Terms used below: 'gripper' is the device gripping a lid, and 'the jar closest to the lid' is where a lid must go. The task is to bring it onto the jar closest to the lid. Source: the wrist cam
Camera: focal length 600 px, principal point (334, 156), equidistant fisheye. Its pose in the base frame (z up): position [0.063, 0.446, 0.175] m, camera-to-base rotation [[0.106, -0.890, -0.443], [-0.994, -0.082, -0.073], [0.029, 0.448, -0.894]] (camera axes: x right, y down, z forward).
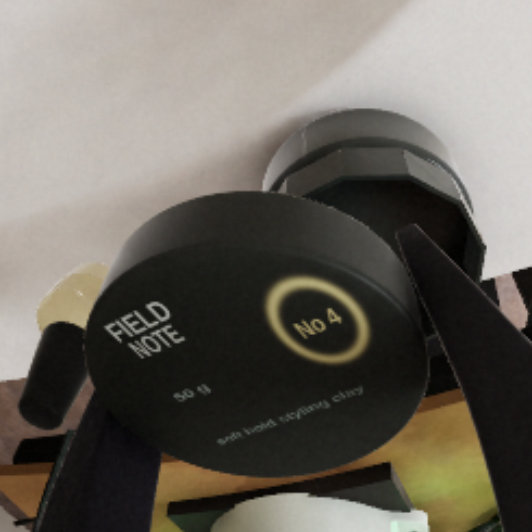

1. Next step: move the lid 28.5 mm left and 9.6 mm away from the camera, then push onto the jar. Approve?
Not yet. That move goes the wrong way. Shift the lid 28.5 mm right and 9.6 mm away from the camera. Then guide it straight on.
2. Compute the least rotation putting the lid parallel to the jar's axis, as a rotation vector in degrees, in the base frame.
[0, 0, 0]
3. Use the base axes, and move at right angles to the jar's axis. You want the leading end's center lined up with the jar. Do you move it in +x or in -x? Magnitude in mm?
6.5 mm -x
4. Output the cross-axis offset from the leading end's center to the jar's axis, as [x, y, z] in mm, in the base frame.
[-6.5, -29.4, 0.0]
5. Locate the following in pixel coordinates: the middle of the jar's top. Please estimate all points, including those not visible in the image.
(371, 276)
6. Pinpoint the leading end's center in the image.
(259, 324)
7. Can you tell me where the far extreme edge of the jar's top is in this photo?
(367, 357)
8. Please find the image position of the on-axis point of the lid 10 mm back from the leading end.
(256, 354)
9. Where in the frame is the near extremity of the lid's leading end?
(247, 187)
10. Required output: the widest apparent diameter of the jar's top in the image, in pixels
230
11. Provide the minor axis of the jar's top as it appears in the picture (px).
181
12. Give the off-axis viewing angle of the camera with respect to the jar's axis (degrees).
38.4
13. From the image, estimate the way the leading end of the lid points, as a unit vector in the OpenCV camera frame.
[-0.03, -0.45, 0.89]
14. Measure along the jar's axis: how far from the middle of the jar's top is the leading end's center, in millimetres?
29.9 mm
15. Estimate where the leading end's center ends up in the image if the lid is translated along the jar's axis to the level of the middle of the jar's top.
(267, 249)
